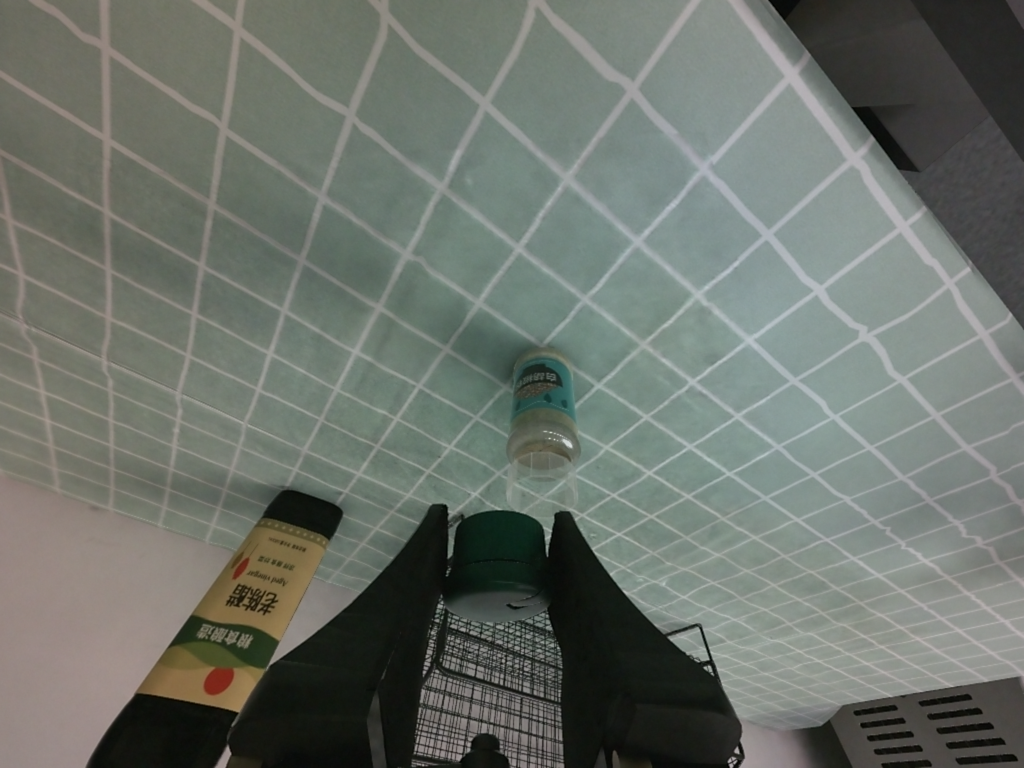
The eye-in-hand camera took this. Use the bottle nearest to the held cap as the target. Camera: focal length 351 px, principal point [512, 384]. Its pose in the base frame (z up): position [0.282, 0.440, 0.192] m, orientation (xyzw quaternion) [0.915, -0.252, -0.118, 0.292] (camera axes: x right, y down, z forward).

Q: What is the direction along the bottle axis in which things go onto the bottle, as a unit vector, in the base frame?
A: [0.00, 0.00, -1.00]
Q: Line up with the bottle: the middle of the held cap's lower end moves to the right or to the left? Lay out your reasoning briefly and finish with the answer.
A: Leading end at [500, 533], bottle at [542, 498]
Gap along the axis ≈ 21.4 mm
Pushed straight on, it lands at [504, 485]
Its miss has a component of 37.8 px to the left
Scale that way ≈ 2.34 px/mm
Offset = 37.8 / 2.34 = 16.2 mm
=> Right
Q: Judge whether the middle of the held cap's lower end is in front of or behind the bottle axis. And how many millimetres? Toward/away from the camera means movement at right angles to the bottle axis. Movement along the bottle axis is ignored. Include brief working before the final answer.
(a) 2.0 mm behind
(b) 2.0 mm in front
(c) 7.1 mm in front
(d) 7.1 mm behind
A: Leading end at [500, 533], bottle at [542, 498]
Gap along the axis ≈ 21.4 mm
Pushed straight on, it lands at [504, 485]
Its miss has a component of 10.3 px toward the viewer
Scale that way ≈ 1.45 px/mm
Offset = 10.3 / 1.45 = 7.1 mm
=> c
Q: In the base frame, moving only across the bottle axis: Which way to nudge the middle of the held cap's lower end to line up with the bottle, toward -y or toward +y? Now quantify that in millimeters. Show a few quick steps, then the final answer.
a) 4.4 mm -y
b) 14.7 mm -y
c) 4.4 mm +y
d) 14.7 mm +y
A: Move to the right ≈ 16.2 mm, along [0.84, -0.54, 0.00]
Move away from the viewer ≈ 7.1 mm, along [-0.54, -0.84, 0.00]
y: 16.2 × -0.54 + 7.1 × -0.84 = -14.7 mm
=> b
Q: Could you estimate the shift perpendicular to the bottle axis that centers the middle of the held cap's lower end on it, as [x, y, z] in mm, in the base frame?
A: [9.8, -14.7, 0.0]
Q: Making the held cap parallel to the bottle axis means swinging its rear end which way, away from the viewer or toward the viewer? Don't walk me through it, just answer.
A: Toward
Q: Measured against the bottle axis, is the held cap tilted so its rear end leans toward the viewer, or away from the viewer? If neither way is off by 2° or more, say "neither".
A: Away
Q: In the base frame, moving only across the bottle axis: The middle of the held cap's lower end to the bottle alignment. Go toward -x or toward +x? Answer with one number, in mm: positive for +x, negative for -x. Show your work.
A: Move to the right ≈ 16.2 mm, along [0.84, -0.54, 0.00]
Move away from the viewer ≈ 7.1 mm, along [-0.54, -0.84, 0.00]
x: 16.2 × 0.84 + 7.1 × -0.54 = 9.8 mm
=> 9.8
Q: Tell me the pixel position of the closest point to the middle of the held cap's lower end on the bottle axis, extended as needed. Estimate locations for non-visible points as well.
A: [542, 546]
